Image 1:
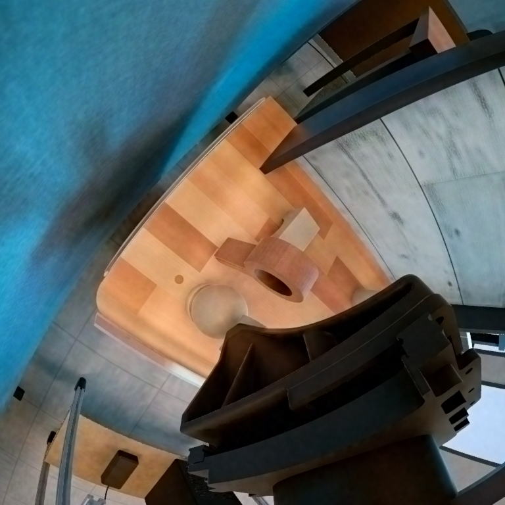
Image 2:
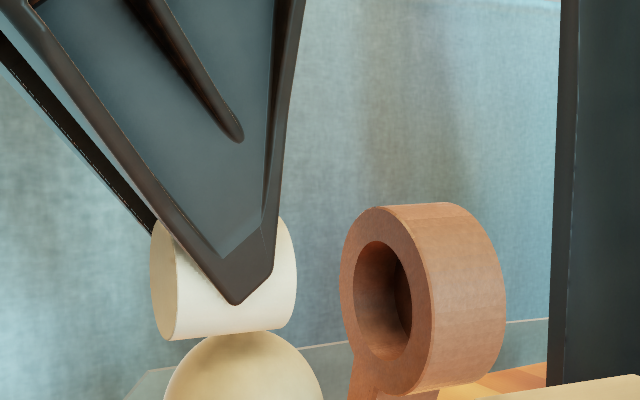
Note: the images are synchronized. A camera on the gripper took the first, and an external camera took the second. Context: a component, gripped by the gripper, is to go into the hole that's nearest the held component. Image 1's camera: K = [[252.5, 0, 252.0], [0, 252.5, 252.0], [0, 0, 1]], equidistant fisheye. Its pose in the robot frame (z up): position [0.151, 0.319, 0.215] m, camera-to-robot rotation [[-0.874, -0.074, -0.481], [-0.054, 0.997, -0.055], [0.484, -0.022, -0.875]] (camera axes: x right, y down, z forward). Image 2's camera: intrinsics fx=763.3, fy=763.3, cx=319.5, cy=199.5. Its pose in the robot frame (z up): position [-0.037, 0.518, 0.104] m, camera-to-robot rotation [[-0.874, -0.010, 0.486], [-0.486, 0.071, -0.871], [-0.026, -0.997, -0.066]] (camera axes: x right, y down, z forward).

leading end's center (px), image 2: (275, 270)
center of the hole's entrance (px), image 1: (272, 283)
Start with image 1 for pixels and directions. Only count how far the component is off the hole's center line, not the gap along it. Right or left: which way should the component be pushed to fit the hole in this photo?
It should be pushed to the left.
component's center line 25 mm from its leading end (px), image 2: (175, 277)
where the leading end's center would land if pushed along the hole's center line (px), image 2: (387, 259)
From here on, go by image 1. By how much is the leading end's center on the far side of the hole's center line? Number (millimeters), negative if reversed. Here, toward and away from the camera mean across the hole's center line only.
-7.8
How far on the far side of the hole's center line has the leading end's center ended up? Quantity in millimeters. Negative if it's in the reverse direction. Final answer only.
-7.8
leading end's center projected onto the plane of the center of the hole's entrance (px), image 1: (286, 288)
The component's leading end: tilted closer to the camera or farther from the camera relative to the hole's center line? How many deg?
farther, 1 degree
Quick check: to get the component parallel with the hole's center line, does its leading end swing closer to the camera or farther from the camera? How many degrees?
closer, 1 degree
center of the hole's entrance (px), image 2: (380, 300)
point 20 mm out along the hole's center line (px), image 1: (257, 305)
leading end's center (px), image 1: (260, 326)
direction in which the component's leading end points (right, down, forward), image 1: [0.55, -0.76, 0.35]
